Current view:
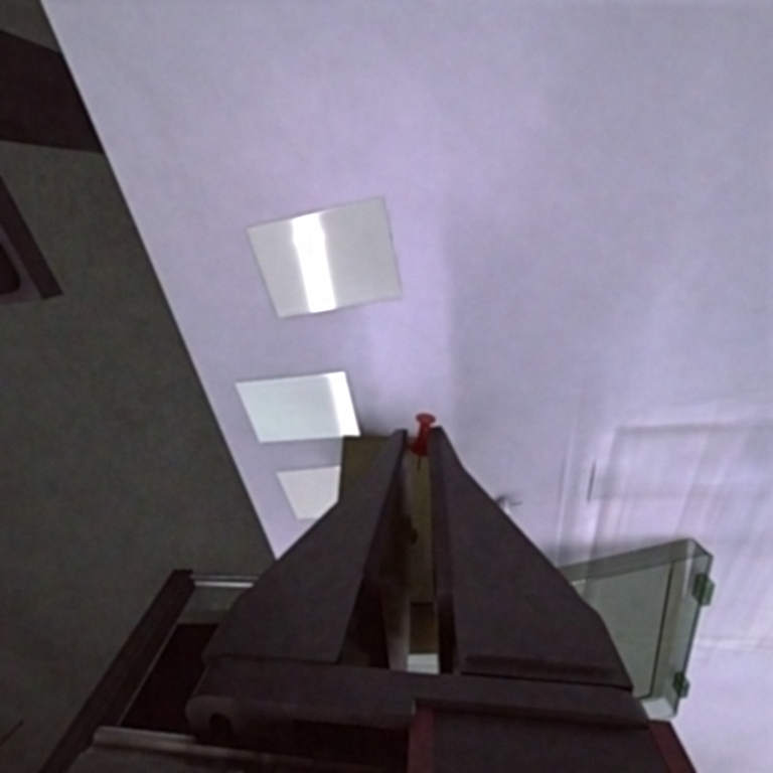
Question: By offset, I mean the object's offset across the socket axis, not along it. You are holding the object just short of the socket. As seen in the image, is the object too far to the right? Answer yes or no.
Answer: Yes

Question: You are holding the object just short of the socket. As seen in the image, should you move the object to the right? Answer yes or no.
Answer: No

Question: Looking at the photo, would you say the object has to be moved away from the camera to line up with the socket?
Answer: No

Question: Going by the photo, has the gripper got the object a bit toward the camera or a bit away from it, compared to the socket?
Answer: A bit away from the camera, 1.6 mm.

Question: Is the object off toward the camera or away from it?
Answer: away

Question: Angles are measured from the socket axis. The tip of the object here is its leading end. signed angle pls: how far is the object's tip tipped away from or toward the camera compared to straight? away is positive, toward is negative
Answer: -5°

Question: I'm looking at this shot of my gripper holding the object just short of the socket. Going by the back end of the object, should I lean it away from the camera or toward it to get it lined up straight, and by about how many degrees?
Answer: Toward the camera, 5°

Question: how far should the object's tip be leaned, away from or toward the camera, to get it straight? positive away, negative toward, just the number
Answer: +5°
